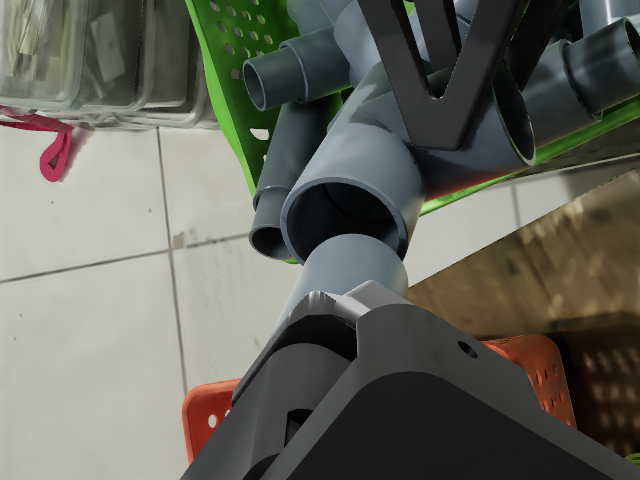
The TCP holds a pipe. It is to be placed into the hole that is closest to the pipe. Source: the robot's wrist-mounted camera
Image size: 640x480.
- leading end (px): (354, 284)
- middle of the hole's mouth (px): (342, 233)
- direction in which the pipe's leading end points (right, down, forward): [0.15, -0.33, 0.93]
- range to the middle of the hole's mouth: 21.3 cm
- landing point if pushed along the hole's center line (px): (360, 269)
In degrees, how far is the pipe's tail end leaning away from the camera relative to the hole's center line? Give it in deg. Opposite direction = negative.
-17
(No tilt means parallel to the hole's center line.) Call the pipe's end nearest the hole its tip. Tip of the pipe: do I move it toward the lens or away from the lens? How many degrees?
Toward the lens, 17°
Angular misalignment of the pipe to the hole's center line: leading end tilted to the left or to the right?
left
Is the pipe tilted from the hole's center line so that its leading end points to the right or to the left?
left
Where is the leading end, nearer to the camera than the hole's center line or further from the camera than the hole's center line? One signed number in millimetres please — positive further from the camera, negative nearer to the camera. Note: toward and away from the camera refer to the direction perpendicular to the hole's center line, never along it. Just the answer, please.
9.3
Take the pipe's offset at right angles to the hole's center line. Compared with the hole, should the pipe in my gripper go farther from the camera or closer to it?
It should go closer to the camera.
